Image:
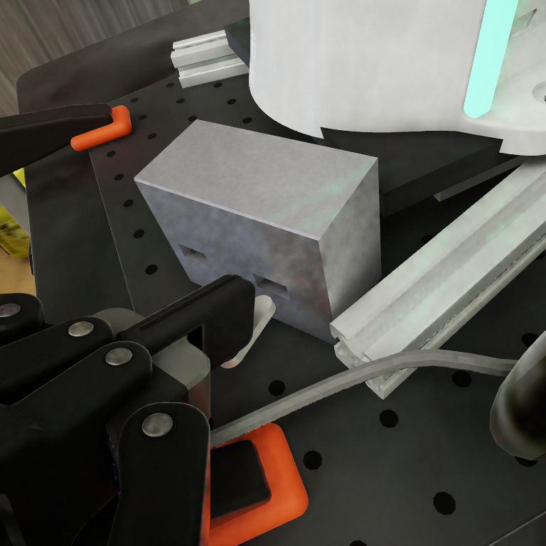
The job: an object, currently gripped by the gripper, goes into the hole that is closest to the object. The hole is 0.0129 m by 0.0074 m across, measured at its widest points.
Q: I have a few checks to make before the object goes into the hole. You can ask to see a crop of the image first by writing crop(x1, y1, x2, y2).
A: crop(240, 250, 340, 350)
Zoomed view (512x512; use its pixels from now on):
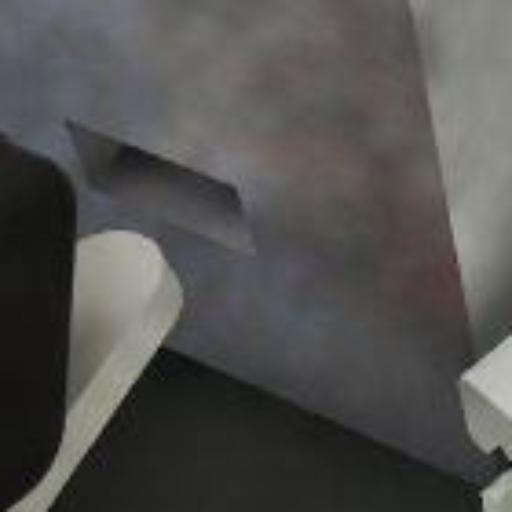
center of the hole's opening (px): (160, 187)
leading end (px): (142, 249)
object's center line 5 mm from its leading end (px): (98, 310)
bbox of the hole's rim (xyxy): [63, 117, 257, 257]
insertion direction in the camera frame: [0.54, -0.72, 0.44]
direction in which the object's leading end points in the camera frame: [0.52, -0.71, 0.49]

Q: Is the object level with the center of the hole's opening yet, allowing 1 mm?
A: no
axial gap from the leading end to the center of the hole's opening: 5 mm
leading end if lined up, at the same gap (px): (118, 244)
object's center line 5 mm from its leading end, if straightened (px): (97, 311)
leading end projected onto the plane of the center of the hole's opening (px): (184, 191)

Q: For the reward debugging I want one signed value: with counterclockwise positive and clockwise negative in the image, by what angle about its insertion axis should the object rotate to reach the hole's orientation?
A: -15°

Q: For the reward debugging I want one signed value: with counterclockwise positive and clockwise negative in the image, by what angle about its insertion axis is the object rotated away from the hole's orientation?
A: 15°

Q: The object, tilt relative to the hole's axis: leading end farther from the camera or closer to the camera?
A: farther

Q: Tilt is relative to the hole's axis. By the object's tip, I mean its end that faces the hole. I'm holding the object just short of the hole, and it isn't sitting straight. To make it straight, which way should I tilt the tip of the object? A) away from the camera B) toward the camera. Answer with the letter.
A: B

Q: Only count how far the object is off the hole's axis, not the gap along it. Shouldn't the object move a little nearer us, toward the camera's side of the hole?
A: No

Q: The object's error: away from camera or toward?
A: Toward the camera.
